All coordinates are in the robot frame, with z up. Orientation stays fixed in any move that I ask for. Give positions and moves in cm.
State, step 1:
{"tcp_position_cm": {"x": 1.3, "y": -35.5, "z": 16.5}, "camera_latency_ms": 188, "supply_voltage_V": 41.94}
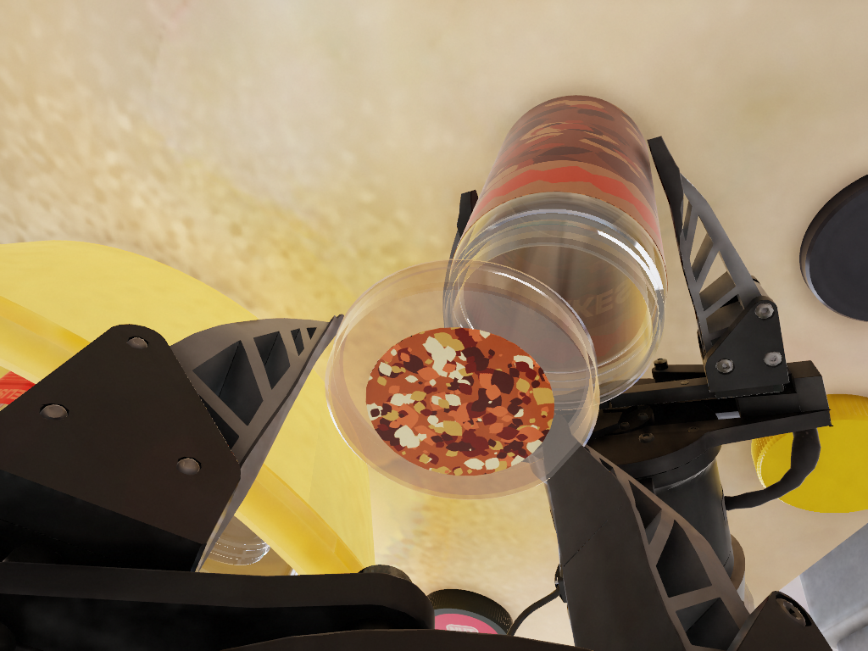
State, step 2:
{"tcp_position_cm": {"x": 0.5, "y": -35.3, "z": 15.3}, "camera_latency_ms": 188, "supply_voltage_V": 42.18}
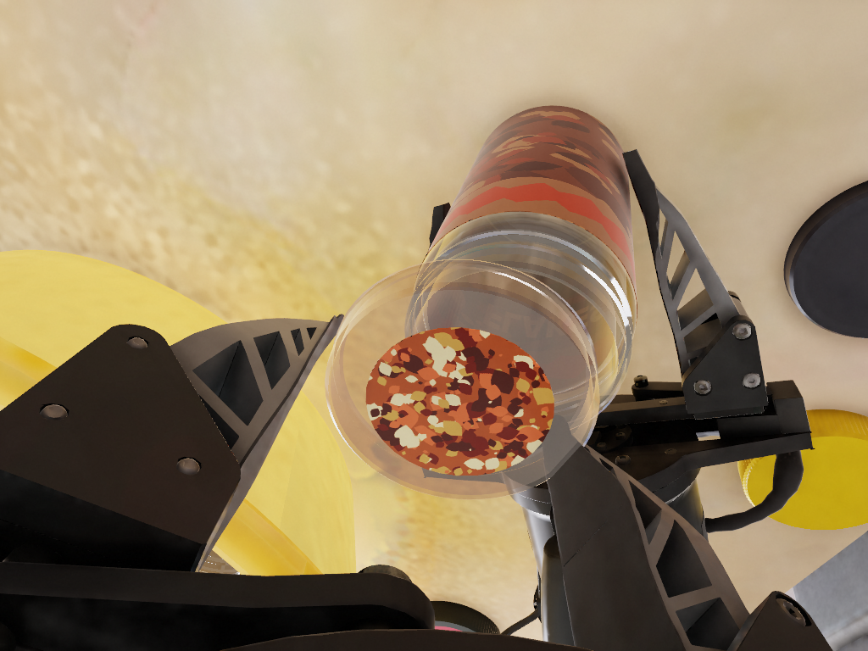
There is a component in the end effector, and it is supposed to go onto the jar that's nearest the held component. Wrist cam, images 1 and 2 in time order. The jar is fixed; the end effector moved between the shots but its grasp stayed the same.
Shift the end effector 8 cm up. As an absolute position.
{"x": 0.5, "y": -35.3, "z": 23.3}

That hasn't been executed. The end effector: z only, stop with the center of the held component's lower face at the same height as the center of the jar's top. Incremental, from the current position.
{"x": 0.0, "y": 0.0, "z": -1.0}
